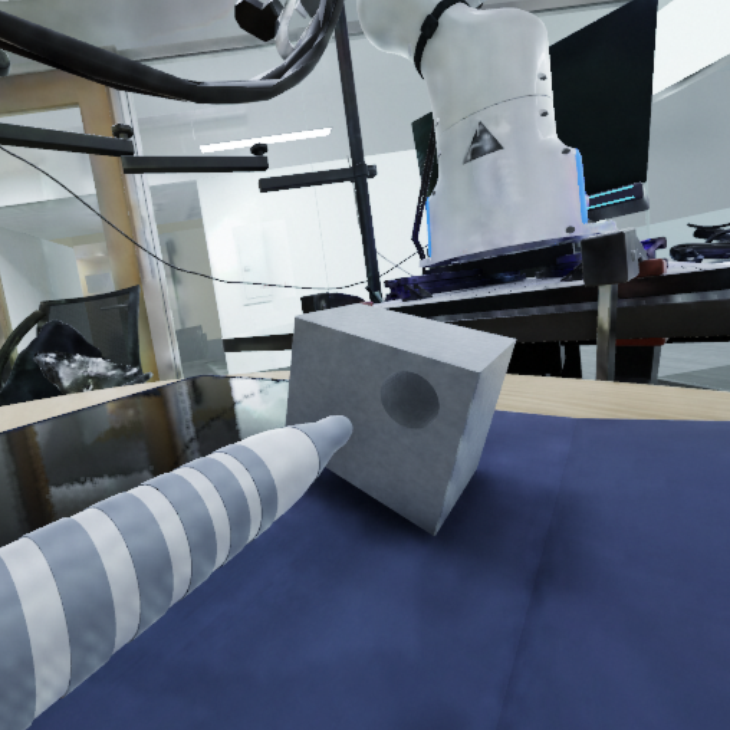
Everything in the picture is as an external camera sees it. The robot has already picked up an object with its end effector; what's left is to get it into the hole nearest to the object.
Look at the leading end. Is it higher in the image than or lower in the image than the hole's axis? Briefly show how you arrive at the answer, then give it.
Leading end at (343, 425), hole at (408, 400)
Gap along the axis ≈ 29.3 mm
Pushed straight in, it lands at (416, 378)
Its miss has a component of 23.0 px toward the top of the picture
Scale that way ≈ 4.12 px/mm
Offset = 23.0 / 4.12 = 5.6 mm
Answer: Higher

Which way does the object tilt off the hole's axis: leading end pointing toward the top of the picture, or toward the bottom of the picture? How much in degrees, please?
Down, 8°
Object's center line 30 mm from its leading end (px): (199, 514)
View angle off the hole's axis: 31°
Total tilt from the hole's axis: 11°
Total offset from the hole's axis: 5.7 mm
